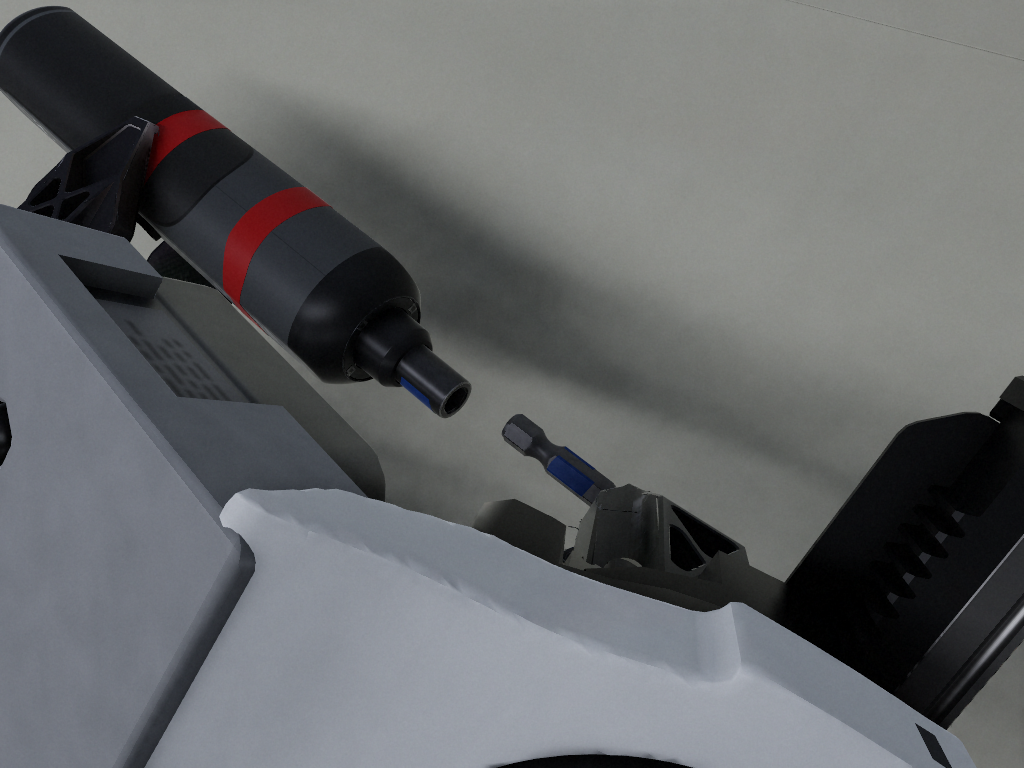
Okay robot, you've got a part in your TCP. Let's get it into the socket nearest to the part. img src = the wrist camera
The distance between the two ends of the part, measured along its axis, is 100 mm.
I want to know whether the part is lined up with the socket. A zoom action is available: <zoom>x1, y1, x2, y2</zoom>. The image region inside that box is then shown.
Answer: <zoom>420, 310, 630, 520</zoom>
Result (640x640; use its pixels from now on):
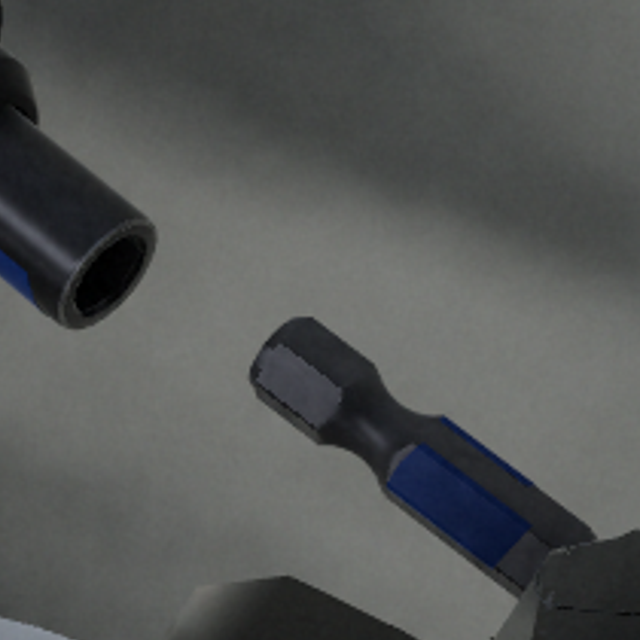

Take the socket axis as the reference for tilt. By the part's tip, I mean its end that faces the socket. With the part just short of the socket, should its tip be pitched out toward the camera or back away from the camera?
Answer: Back away from the camera

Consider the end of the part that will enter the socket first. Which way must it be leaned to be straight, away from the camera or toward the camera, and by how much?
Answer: Away from the camera, 6°

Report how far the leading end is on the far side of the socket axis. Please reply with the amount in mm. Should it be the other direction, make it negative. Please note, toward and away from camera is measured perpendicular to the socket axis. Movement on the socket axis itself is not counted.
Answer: -3

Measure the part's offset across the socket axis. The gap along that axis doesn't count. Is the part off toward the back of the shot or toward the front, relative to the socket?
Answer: Toward the front

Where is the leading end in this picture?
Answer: [272, 348]

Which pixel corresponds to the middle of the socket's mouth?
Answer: [110, 275]

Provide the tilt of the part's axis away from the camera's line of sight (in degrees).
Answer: 75

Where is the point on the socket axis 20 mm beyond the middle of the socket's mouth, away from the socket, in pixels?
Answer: [308, 440]

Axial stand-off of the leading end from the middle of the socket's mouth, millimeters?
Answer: 15 mm

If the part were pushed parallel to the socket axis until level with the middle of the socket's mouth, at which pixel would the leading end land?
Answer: [125, 228]

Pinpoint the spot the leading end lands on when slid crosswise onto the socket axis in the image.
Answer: [254, 395]

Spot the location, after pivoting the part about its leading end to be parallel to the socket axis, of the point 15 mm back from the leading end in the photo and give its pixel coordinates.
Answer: [431, 478]

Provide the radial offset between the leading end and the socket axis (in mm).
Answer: 5
